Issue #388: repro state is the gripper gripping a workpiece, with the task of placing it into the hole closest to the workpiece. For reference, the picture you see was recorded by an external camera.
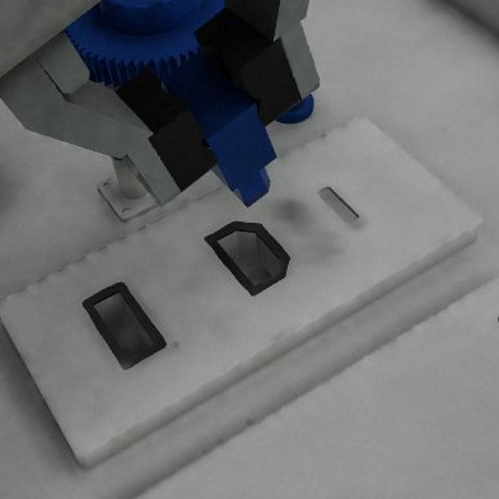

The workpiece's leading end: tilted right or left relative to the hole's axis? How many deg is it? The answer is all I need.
right, 13 degrees

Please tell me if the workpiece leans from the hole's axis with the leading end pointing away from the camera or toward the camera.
away

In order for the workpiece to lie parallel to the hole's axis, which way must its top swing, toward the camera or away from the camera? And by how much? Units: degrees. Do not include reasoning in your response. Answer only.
away, 6 degrees

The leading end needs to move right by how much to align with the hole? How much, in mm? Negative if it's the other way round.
0.4

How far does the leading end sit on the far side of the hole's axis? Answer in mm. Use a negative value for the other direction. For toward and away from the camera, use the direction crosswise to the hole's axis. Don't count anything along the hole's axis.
3.9
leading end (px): (241, 176)
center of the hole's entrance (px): (251, 253)
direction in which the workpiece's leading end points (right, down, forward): [0.29, 0.42, 0.86]
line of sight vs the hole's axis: 40 degrees
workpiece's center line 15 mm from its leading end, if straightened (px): (236, 125)
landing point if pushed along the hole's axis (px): (248, 241)
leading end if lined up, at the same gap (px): (244, 188)
